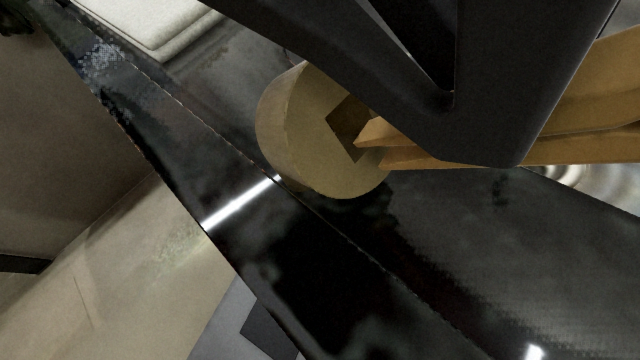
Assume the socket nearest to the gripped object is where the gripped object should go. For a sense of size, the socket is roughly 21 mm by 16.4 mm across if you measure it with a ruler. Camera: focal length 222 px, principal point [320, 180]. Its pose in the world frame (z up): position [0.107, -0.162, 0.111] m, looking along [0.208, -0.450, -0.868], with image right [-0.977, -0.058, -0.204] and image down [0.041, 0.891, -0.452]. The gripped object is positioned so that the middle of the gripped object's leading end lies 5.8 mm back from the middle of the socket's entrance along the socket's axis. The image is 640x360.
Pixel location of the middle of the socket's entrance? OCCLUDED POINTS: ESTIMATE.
[355, 127]
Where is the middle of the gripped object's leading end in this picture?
[375, 145]
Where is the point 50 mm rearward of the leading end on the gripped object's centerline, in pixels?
[580, 108]
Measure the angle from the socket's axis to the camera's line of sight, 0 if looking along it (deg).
38°
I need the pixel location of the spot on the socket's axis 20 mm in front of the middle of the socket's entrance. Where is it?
[399, 127]
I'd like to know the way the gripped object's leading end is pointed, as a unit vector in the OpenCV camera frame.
[-0.34, -0.04, 0.94]
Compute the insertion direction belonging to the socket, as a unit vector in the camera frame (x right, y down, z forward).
[-0.49, -0.20, 0.85]
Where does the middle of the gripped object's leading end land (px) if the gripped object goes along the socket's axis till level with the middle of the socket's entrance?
[364, 144]
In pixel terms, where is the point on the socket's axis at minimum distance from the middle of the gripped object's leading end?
[366, 127]
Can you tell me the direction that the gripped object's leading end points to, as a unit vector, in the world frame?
[0.53, -0.44, -0.73]
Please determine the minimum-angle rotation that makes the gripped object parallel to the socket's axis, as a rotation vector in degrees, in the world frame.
[-9, -10, 0]
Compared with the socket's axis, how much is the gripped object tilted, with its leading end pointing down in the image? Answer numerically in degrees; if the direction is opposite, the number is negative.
10
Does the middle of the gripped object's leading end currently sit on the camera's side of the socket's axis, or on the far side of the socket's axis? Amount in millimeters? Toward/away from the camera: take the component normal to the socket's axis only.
Far side, 5 mm
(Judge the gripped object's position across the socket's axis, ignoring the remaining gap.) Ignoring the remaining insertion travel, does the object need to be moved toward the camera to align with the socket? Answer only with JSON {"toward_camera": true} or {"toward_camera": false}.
{"toward_camera": true}
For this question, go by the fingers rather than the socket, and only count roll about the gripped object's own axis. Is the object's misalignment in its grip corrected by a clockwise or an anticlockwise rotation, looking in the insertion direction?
Clockwise
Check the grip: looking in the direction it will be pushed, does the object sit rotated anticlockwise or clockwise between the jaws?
It sits rotated anticlockwise between the jaws.
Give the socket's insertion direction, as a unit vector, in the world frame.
[0.64, -0.53, -0.55]
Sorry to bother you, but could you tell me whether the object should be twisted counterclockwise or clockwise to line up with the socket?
Clockwise
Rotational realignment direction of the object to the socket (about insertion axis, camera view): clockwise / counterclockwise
clockwise
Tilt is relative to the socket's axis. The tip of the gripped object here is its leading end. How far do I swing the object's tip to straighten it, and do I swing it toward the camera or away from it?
9°, toward the camera
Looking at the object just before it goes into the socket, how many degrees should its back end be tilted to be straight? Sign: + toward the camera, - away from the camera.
-9°
